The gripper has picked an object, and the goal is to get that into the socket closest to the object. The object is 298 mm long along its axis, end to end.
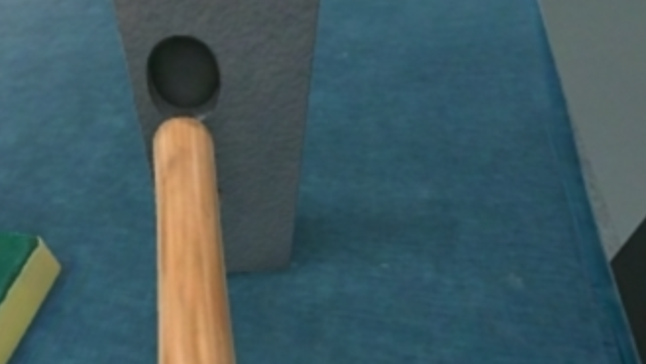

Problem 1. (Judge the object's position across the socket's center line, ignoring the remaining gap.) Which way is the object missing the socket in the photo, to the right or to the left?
It's missing it to the right.
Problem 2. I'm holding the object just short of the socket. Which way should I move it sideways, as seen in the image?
Left.
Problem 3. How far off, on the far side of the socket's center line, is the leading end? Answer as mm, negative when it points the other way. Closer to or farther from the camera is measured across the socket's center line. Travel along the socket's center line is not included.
11
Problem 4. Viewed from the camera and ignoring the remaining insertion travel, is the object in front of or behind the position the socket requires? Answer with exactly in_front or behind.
behind
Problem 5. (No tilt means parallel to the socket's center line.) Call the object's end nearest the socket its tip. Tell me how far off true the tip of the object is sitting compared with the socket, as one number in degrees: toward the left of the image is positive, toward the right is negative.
5°
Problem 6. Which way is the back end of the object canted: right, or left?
It's canted right.
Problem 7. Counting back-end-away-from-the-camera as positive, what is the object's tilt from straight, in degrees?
6 degrees
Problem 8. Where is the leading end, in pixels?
(183, 146)
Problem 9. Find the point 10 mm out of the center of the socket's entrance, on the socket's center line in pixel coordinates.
(182, 97)
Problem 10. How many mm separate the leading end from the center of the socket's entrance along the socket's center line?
22 mm
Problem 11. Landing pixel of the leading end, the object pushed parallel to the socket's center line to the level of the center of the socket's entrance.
(185, 110)
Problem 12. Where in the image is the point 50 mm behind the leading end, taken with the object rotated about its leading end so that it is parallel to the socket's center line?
(176, 252)
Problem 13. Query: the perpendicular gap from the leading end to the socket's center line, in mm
11 mm
